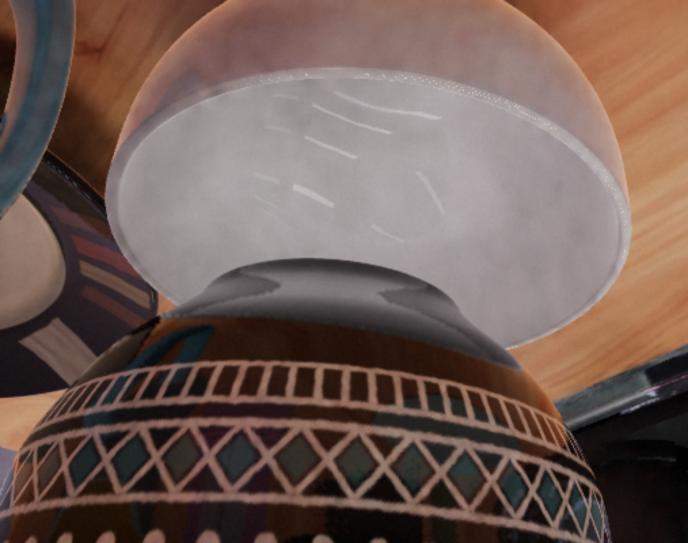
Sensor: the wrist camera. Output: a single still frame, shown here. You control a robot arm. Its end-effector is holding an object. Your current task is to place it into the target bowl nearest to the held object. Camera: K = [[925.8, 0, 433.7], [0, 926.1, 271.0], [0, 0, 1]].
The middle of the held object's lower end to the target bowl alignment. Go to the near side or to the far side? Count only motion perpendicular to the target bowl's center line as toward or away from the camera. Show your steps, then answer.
Leading end at [333, 313], target bowl at [370, 252]
Gap along the axis ≈ 21.9 mm
Pushed straight in, it lands at [342, 226]
Its miss has a component of 23.3 px to the near side
Scale that way ≈ 2.45 px/mm
Offset = 23.3 / 2.45 = 9.5 mm
Answer: far side
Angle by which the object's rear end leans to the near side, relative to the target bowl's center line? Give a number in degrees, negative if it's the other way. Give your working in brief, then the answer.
If it were straight, the object would be seen about 61° from end-on
It's seen about 68° from end-on
Its rear end leans 68 - 61 = 7° to the far side, so its leading end points to the near side
Answer: -7
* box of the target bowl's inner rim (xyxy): [117, 81, 619, 361]
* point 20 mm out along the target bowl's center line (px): [363, 329]
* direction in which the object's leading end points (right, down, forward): [0.04, -0.90, 0.43]
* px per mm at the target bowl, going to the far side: 2.4
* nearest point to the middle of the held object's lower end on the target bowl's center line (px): [362, 337]
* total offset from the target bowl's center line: 11.6 mm
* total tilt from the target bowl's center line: 6°
